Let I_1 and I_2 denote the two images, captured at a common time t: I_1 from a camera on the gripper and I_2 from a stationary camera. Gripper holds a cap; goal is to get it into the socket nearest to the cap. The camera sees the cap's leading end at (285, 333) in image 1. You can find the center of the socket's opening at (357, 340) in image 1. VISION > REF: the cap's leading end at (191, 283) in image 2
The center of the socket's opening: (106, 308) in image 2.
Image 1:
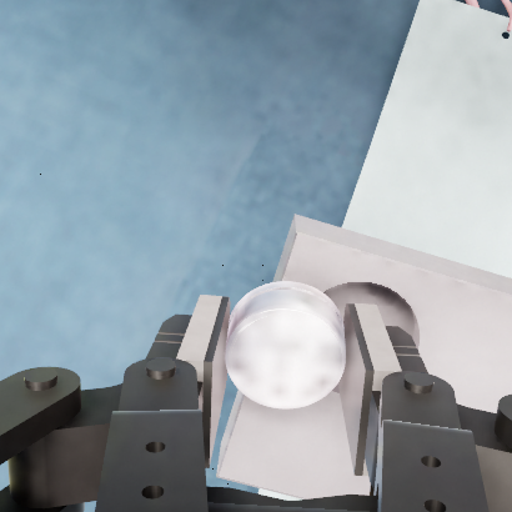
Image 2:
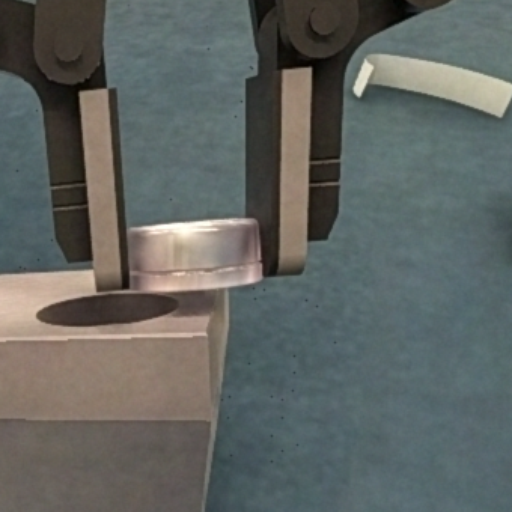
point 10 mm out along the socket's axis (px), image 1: (362, 358)
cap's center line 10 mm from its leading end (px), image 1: (285, 356)
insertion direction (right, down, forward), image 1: [0.00, -0.32, 0.95]
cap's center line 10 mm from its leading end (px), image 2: (189, 234)
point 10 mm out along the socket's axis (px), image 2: (103, 261)
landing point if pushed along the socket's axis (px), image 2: (192, 303)
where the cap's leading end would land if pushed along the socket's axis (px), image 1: (285, 326)
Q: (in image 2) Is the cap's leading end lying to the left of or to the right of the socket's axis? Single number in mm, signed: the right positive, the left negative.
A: 17.9
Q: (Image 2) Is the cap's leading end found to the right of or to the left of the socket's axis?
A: right
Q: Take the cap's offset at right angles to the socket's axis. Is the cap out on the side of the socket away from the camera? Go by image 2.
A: No
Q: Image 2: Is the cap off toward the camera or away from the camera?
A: toward the camera
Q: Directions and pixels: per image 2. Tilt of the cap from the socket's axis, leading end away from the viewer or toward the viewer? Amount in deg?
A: toward, 6 degrees
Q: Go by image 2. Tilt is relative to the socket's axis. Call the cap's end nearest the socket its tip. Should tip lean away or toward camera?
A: away
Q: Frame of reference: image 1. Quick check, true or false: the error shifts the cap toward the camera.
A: True
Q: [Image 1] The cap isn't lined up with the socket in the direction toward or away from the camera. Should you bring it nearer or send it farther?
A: Farther
